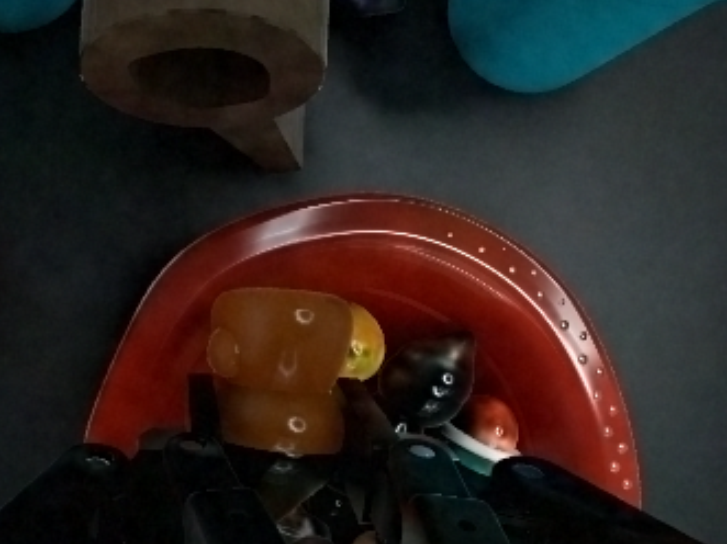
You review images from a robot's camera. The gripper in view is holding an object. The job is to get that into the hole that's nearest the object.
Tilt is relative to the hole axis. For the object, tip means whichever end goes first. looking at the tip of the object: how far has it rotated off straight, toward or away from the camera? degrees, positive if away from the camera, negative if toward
-2°
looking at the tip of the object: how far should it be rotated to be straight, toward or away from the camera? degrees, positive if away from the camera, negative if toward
+2°
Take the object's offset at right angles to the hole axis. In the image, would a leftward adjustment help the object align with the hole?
Yes
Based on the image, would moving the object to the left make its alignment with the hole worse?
No
